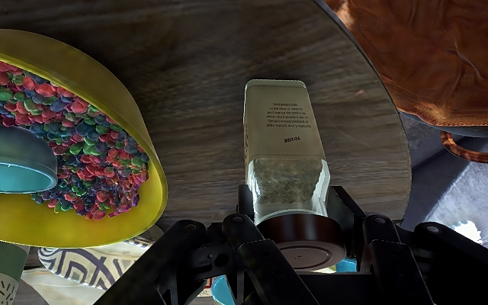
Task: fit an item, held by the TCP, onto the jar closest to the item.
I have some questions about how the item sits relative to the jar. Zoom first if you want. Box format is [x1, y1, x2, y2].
[210, 150, 360, 300]
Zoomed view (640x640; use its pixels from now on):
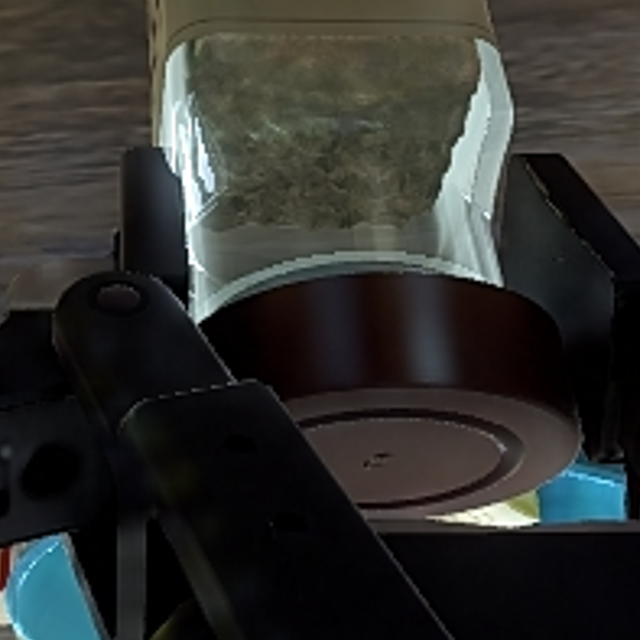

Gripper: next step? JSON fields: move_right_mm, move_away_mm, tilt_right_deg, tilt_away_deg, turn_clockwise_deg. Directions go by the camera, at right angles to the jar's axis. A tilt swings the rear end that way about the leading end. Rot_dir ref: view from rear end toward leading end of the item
{"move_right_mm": -2.0, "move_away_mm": -0.8, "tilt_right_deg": 2, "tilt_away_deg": -4, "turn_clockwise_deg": 0}
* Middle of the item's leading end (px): [365, 357]
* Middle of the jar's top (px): [345, 339]
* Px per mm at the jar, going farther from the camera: 4.1
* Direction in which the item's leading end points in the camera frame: [0.00, -0.78, 0.62]
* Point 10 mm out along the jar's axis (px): [356, 421]
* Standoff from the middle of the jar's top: 2.1 mm
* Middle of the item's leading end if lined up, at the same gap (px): [347, 356]
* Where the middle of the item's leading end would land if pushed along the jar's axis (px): [362, 341]
